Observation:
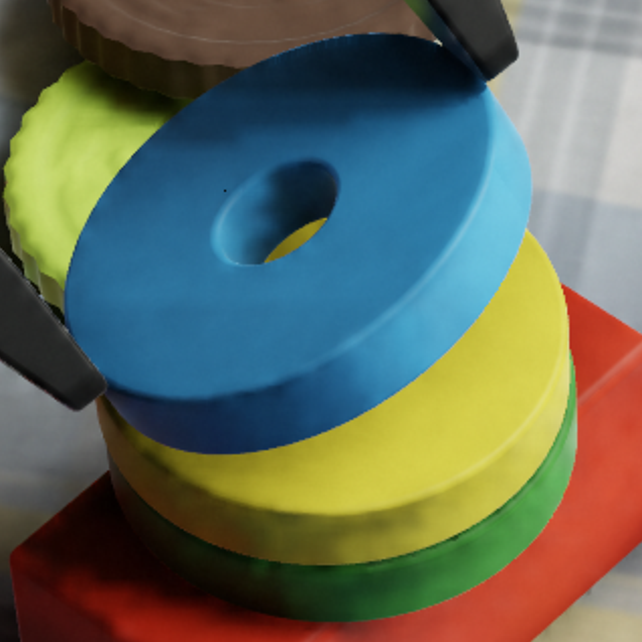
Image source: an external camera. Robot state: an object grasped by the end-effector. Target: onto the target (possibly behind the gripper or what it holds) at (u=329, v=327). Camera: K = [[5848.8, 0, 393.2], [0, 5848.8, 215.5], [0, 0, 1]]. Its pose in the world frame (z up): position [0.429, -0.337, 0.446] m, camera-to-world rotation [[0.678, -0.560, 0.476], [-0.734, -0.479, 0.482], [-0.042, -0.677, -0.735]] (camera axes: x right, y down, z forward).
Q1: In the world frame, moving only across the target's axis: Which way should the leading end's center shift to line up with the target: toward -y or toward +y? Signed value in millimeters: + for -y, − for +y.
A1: -1

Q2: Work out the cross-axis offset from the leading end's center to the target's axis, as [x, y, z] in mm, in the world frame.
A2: [2.0, 1.1, 0.0]

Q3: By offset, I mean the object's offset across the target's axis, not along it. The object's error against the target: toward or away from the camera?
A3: Toward

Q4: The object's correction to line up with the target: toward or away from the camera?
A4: Away

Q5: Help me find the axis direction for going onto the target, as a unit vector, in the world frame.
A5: [0.00, 0.00, -1.00]

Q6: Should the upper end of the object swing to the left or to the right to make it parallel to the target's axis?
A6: right

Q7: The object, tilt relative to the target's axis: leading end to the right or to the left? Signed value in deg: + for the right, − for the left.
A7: 25

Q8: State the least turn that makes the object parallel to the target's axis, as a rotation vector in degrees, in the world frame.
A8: [21, 14, 0]

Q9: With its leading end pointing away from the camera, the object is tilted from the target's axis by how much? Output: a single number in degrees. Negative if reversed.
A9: -6
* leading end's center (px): [316, 268]
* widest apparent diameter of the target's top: 481 px
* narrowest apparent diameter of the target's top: 358 px
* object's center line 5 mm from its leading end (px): [290, 232]
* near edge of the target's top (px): [343, 512]
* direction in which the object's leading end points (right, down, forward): [0.46, 0.65, 0.60]
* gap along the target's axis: 10 mm
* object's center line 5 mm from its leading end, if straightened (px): [313, 231]
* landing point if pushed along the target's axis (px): [322, 345]
